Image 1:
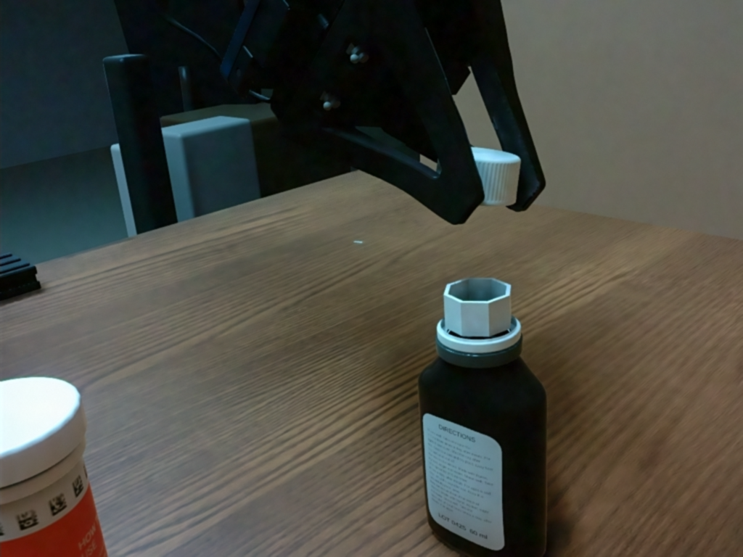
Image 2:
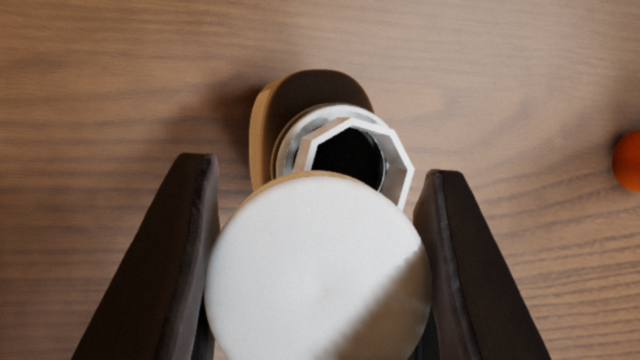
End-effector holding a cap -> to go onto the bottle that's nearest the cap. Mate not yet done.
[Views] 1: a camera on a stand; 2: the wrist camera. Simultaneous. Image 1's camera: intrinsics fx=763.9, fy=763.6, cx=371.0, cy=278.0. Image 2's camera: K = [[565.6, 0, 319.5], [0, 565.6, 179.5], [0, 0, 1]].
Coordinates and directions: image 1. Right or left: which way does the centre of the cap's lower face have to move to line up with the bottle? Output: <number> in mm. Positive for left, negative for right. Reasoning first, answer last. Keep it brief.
Leading end at [474, 196], bottle at [477, 289]
Gap along the axis ≈ 28.7 mm
Pushed straight on, it lands at [476, 271]
Its miss has a component of 0.6 px left
Scale that way ≈ 2.79 px/mm
Offset = 0.6 / 2.79 = 0.2 mm
Final answer: -0.2

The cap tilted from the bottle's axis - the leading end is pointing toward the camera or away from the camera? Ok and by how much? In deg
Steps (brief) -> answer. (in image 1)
If it were straight, the cap would be seen about 74° from end-on
It's seen about 79° from end-on
Its back end leans 79 - 74 = 5° away from the camera, so its leading end points toward the camera
Final answer: Toward, 5 degrees

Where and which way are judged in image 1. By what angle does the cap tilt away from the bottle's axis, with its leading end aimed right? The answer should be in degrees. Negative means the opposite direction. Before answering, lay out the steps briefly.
Leading end at [474, 196]
10 mm back along its center line: [477, 169]
If it were straight, that would be at [473, 169]
The difference has a component of 4.6 px right
At about 2.85 px/mm, that's 4.6 / 2.85 = 1.6 mm
Its back end leans asin(1.6 / 10) = 9° that way, so its leading end points left
Final answer: -9

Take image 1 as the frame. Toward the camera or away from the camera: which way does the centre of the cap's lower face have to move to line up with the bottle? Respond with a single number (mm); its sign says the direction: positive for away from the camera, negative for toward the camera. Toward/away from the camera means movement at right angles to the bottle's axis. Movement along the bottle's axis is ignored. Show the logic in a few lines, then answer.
Image 1: leading end at [474, 196], bottle at [477, 289]
Image 2: leading end at [315, 267], bottle at [358, 177]
Let g be the gap along the axis, d the offset away from image 1's camera, and s the offset to the right in image 1
s ≈ -0.2 mm
In image 1 it looks 33.4 mm out along the axis: 0.92 g + 0.38 d = 33.4
In image 2 it looks 15.2 mm across the axis (down is positive): 0.85 d - 0.53 s = 15.2
Solving: g = 29.0 mm, d = 17.8 mm
Final answer: -17.8

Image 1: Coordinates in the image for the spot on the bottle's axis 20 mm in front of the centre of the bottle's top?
[475, 235]

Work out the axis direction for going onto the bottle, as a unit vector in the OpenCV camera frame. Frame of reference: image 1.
[0.08, 0.93, 0.36]

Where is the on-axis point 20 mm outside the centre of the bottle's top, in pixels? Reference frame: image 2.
[388, 190]

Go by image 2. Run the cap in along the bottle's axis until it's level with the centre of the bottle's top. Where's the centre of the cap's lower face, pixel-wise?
[288, 229]
